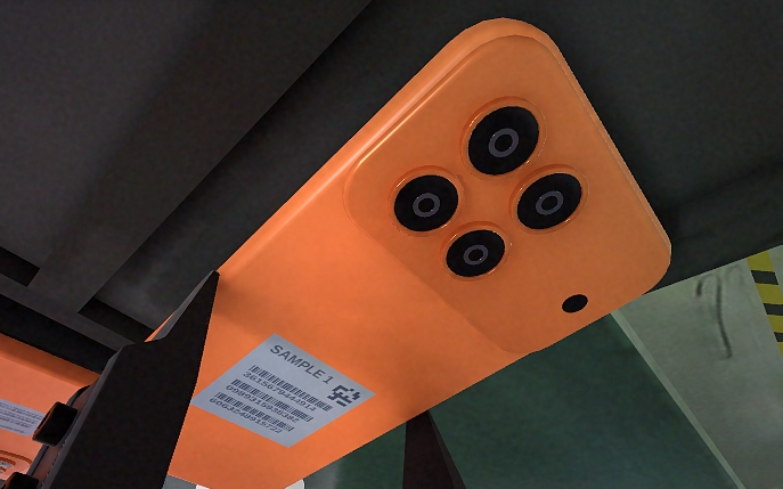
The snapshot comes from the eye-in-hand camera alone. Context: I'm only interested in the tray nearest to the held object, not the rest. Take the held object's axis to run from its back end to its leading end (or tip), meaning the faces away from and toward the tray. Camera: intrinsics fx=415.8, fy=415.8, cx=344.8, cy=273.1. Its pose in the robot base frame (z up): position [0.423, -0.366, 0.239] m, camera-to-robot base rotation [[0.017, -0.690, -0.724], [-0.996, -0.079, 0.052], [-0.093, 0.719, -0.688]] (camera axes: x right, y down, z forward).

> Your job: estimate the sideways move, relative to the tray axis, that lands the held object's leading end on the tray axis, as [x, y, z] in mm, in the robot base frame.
[10.3, -6.4, 0.0]

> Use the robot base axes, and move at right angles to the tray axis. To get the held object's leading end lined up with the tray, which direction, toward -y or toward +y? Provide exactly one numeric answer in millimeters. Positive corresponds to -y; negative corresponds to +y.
+6.4

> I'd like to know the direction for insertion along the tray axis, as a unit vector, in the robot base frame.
[0.00, 0.00, -1.00]

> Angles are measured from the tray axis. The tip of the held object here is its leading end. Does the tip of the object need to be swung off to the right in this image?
Yes.

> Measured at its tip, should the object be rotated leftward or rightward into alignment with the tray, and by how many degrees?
Rightward, 7°

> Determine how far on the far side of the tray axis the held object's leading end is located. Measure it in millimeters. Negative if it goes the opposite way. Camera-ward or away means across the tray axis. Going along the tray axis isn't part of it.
+10.7

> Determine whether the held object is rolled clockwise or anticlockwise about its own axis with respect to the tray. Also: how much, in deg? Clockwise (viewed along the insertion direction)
1° anticlockwise

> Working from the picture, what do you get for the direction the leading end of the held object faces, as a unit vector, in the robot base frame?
[-0.14, 0.14, -0.98]

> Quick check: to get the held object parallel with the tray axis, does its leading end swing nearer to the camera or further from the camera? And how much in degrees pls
9° nearer

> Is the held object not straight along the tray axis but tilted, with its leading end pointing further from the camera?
yes
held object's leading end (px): [328, 339]
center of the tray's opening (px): [358, 255]
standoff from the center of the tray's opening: 25.1 mm
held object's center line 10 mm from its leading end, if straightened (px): [324, 370]
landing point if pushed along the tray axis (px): [338, 276]
